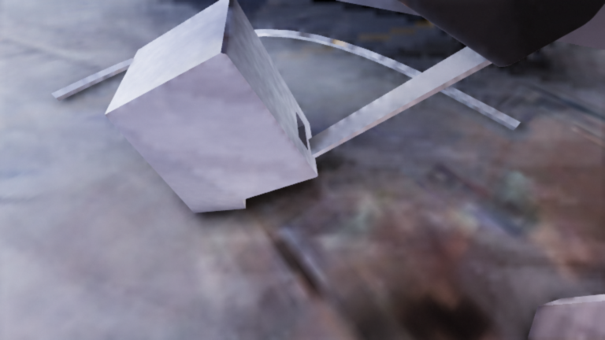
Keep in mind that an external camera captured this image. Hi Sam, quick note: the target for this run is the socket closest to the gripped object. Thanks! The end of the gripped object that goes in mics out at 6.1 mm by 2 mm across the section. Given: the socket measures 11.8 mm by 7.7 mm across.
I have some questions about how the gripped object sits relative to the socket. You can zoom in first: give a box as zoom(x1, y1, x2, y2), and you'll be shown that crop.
zoom(270, 70, 430, 230)
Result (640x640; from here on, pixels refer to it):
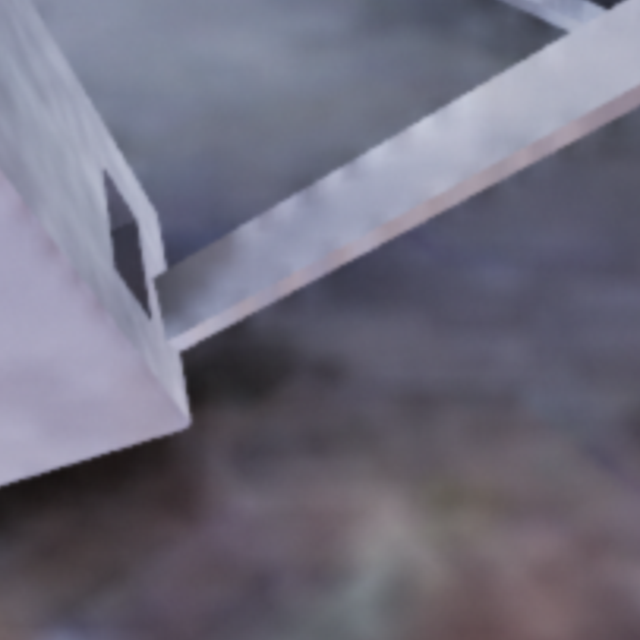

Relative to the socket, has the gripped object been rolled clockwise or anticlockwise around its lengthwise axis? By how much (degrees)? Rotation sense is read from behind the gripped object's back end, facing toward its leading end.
6 deg anticlockwise

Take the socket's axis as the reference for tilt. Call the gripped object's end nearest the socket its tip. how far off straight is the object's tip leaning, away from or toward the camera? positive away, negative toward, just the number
+10°

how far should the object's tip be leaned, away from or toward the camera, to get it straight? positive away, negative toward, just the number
-10°

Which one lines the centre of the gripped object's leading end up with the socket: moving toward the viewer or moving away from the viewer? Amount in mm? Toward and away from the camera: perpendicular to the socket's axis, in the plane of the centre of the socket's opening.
6.6 mm away

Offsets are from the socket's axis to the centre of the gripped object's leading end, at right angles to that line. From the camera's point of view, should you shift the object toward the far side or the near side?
The far side

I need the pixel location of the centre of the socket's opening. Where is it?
[126, 242]

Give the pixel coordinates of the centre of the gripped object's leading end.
[166, 314]

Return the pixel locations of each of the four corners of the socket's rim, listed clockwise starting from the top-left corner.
[101, 162], [137, 220], [152, 322], [114, 268]

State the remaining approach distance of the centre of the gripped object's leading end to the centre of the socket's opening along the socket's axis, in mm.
2.6 mm

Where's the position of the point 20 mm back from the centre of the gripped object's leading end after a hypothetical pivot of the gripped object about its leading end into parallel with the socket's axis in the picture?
[426, 224]

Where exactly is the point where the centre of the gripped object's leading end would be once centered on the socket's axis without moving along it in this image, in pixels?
[155, 231]

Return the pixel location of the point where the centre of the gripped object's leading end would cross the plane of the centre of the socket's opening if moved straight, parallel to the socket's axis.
[135, 325]
